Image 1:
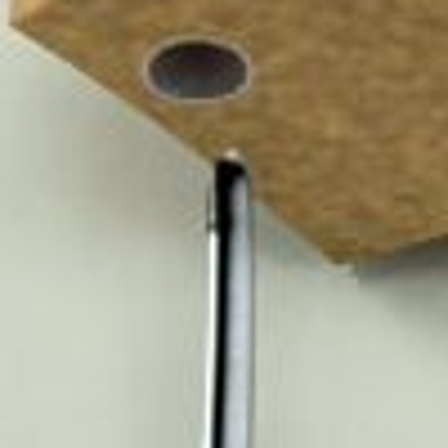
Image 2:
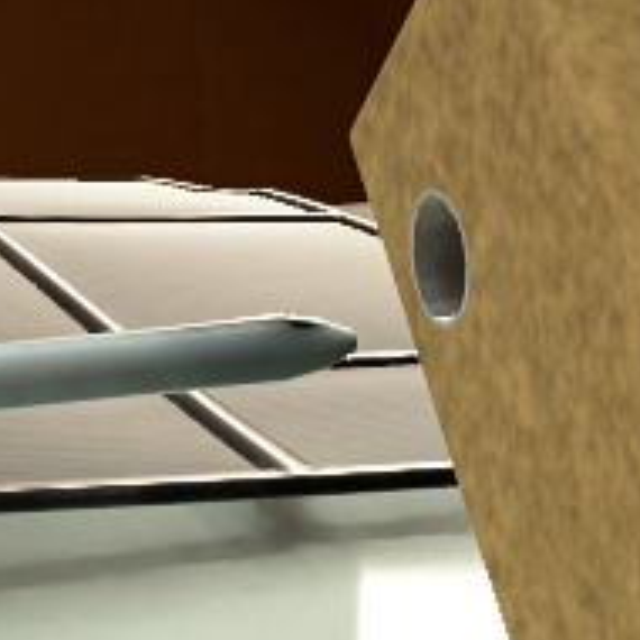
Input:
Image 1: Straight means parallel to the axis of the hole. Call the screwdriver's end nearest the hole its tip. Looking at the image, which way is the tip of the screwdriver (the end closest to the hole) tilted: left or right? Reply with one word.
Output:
right

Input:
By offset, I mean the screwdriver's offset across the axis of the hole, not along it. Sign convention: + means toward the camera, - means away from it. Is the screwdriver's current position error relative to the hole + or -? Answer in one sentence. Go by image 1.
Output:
The error is -.

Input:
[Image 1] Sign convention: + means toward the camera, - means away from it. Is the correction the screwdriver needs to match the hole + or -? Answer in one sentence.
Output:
The correction is +.

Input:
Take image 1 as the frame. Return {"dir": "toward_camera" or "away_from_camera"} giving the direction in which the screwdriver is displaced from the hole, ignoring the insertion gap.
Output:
{"dir": "away_from_camera"}

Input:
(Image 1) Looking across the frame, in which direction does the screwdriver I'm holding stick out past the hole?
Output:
To the right.
